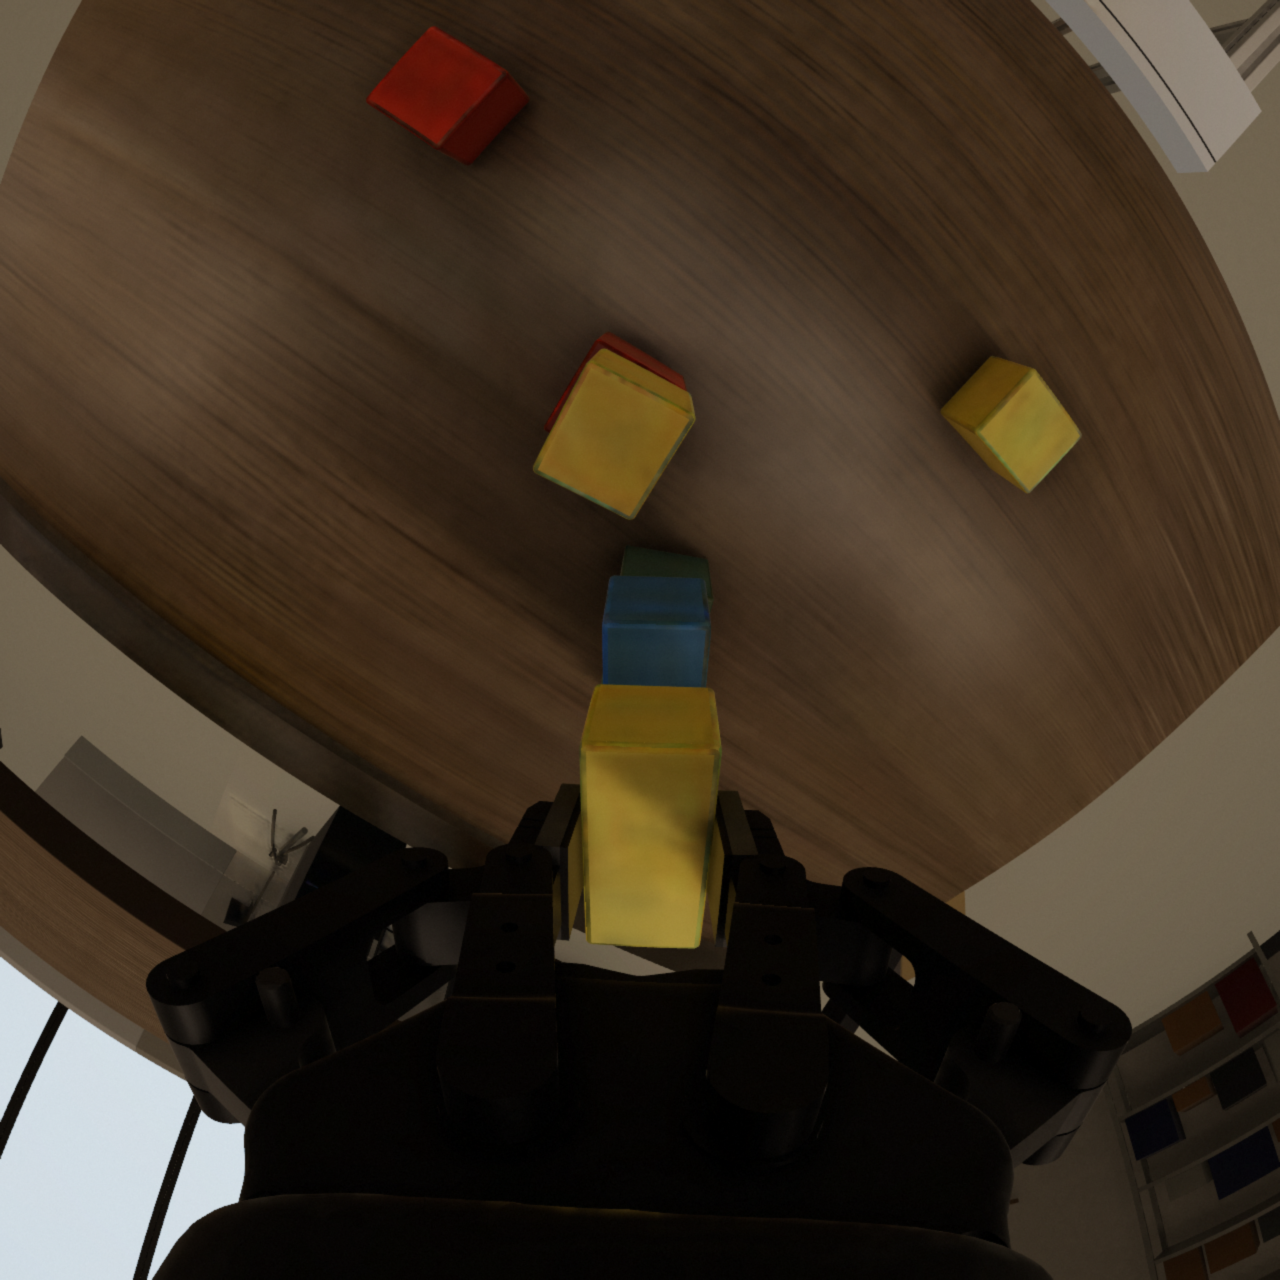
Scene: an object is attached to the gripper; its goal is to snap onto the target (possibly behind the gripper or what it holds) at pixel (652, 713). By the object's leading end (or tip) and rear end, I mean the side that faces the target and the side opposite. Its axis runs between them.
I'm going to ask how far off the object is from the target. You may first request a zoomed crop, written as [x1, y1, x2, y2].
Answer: [370, 420, 870, 920]
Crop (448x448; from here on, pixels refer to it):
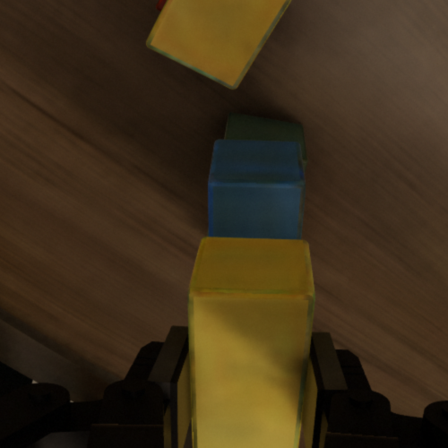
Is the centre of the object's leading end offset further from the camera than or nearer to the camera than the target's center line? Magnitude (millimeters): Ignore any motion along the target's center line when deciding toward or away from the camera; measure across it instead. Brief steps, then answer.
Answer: Leading end at (251, 331), target at (253, 262)
Gap along the axis ≈ 26.6 mm
Pushed straight on, it lands at (253, 273)
Its miss has a component of 10.5 px further from the camera
Scale that way ≈ 2.37 px/mm
Offset = 10.5 / 2.37 = 4.4 mm
So: further, 4.4 mm
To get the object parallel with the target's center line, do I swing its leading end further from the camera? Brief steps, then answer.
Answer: If it were straight, the object would be seen about 46° from end-on
It's seen about 35° from end-on
Its rear end leans 46 - 35 = 11° nearer to the camera, so its leading end points further from the camera
So: no
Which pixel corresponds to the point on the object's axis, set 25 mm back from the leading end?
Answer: (248, 385)
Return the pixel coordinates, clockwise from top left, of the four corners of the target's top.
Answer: (204, 182), (305, 184), (293, 328), (210, 326)
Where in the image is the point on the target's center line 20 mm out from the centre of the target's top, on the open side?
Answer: (251, 304)
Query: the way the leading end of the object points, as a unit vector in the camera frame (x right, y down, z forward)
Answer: [0.04, -0.36, 0.93]
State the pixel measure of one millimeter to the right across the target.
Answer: 3.1
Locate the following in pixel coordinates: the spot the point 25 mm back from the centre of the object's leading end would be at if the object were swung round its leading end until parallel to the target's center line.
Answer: (248, 398)
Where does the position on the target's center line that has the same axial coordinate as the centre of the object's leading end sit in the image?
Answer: (251, 320)
